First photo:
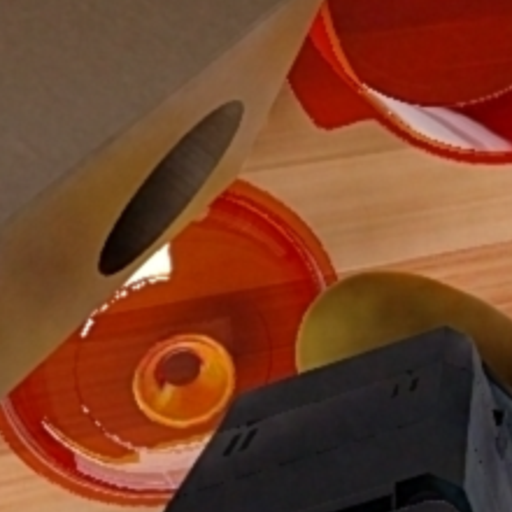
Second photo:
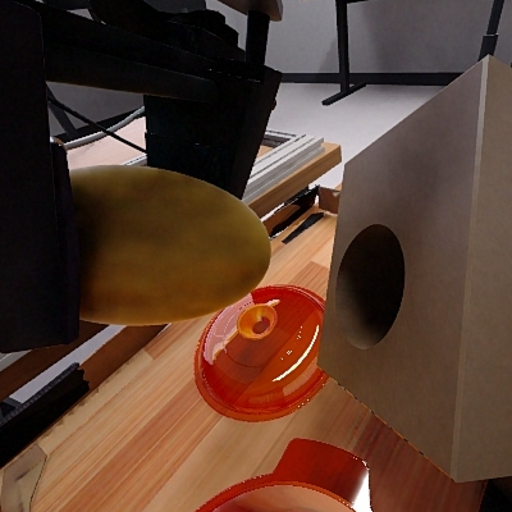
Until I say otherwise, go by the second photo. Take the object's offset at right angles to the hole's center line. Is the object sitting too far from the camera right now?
No
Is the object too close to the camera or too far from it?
Too close
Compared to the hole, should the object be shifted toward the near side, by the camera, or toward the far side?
Toward the far side, 3 mm.
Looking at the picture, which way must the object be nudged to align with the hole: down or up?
Down
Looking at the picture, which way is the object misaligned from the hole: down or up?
Up
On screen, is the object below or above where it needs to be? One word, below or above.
above
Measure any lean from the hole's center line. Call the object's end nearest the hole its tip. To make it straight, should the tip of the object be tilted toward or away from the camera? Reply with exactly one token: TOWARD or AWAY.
AWAY
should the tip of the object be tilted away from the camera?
yes
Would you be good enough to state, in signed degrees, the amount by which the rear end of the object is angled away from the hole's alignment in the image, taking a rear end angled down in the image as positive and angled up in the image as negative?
+6.8°
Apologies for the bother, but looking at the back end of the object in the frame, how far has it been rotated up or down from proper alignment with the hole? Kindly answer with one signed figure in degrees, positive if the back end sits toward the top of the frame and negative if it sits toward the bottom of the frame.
-6.8°
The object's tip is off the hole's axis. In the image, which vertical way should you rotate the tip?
Down
